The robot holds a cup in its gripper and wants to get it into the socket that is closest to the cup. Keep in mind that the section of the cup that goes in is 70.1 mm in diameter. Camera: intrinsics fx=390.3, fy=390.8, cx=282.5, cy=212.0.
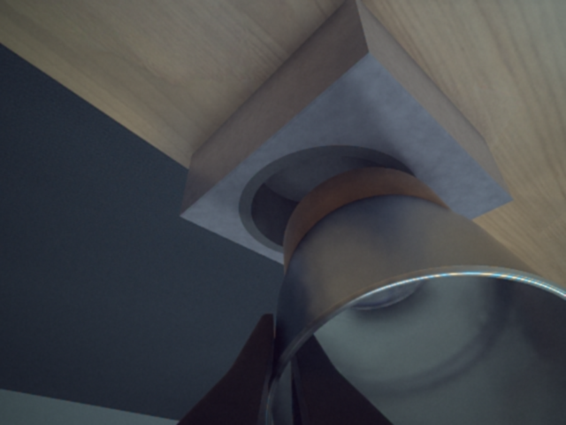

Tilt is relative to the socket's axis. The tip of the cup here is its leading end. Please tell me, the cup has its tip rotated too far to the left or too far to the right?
Too far to the left.
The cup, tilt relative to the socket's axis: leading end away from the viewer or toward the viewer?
away
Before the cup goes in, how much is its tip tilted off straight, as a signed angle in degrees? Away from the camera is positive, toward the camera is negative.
+28.5°
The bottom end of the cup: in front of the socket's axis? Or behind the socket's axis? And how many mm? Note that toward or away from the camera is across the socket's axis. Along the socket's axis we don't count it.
in front, 4 mm
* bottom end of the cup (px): [366, 246]
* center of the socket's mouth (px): [328, 212]
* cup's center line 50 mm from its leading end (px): [399, 325]
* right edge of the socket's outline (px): [408, 202]
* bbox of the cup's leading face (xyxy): [283, 166, 450, 314]
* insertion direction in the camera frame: [0.00, -0.79, 0.61]
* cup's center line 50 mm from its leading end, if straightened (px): [386, 371]
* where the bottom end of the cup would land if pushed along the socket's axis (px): [359, 203]
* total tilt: 29.0 deg
